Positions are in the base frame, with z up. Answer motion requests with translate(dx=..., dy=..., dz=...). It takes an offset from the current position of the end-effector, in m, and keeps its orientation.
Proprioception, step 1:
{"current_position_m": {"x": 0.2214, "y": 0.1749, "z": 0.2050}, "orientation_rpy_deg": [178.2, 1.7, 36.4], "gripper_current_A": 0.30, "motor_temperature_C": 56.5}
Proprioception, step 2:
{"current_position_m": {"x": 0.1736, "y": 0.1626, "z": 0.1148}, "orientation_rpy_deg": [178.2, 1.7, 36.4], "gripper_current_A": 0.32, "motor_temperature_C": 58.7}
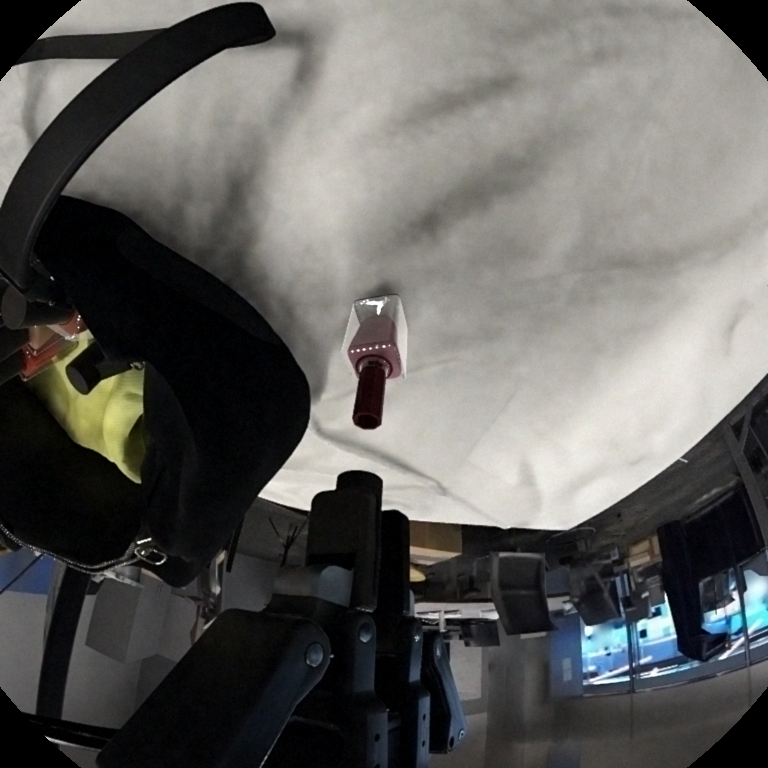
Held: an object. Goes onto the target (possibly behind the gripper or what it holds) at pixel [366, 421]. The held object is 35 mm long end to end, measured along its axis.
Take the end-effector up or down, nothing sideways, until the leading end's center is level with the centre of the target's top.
translate(dx=0.0000, dy=0.0000, dz=-0.0291)

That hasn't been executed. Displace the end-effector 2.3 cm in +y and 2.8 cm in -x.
translate(dx=-0.0280, dy=0.0230, dz=0.0000)

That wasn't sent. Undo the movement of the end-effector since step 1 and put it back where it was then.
translate(dx=0.0478, dy=0.0123, dz=0.0902)
